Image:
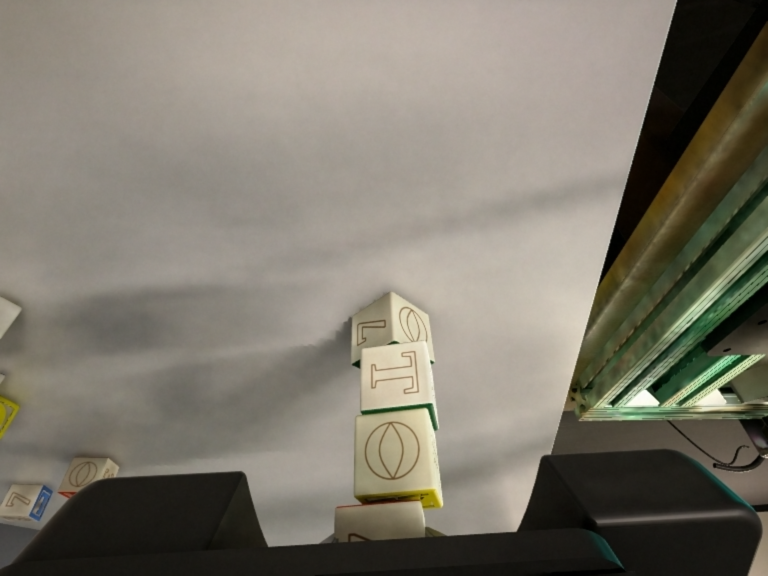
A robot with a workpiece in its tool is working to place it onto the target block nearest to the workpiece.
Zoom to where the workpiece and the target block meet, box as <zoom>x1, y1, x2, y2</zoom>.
<zoom>270, 376, 470, 576</zoom>
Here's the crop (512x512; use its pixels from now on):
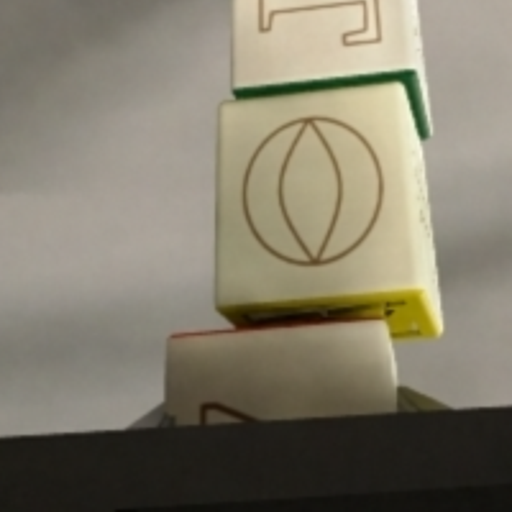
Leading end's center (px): (287,345)
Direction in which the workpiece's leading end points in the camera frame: [-0.06, -0.76, 0.65]
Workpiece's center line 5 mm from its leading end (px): (289,385)
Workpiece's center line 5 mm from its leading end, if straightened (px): (289,385)
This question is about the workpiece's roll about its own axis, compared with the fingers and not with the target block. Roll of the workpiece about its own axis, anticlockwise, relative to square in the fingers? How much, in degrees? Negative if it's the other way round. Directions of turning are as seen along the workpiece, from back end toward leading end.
8
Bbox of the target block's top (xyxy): [210, 292, 445, 353]
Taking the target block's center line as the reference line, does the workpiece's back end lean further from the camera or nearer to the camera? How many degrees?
0 degrees
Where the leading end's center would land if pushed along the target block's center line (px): (287,328)
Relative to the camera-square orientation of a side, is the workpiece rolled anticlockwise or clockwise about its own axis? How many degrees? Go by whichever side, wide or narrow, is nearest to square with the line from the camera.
6 degrees anticlockwise
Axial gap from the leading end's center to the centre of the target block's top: 2.2 mm
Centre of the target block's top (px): (335,326)
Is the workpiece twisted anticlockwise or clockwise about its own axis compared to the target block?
Clockwise
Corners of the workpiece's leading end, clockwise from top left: (163,332), (386,313), (394,355), (205,372)
